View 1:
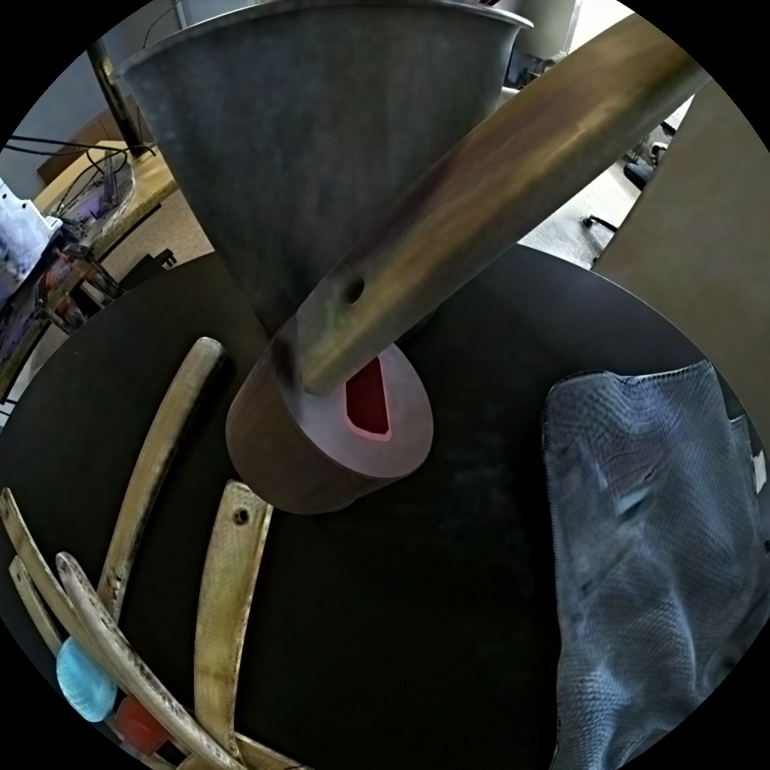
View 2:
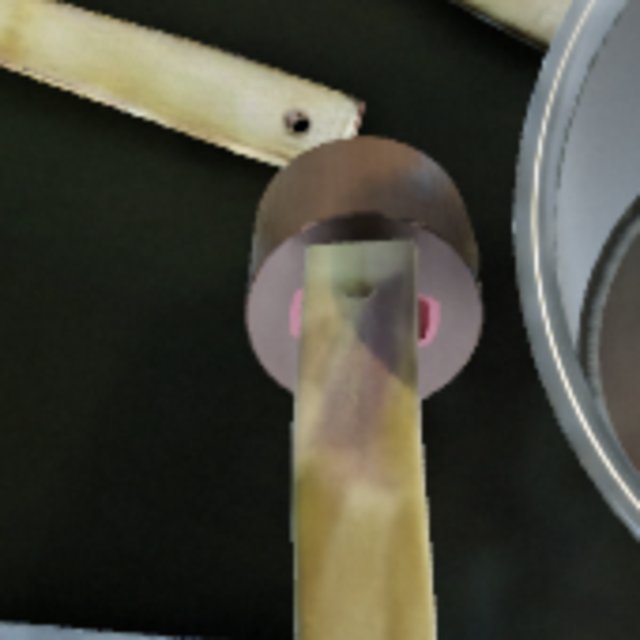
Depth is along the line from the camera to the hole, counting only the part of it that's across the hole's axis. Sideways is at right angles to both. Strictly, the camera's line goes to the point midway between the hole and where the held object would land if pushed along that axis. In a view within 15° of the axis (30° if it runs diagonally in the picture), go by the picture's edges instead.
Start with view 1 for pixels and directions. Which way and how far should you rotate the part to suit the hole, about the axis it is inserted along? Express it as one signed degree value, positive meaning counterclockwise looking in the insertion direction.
-10°
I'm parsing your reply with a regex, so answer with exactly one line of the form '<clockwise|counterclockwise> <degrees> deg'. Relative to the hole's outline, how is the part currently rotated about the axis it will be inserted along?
counterclockwise 10 deg
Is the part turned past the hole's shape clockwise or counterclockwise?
counterclockwise
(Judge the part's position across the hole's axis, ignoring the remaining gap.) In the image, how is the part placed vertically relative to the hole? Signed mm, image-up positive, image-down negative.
+15 mm
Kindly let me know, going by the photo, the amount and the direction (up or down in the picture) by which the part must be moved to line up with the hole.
Down, 15 mm
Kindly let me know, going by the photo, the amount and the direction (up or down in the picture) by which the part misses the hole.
Up, 15 mm
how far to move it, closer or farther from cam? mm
farther, 14 mm
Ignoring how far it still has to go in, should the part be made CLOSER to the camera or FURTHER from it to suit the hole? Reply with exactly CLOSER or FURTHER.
FURTHER
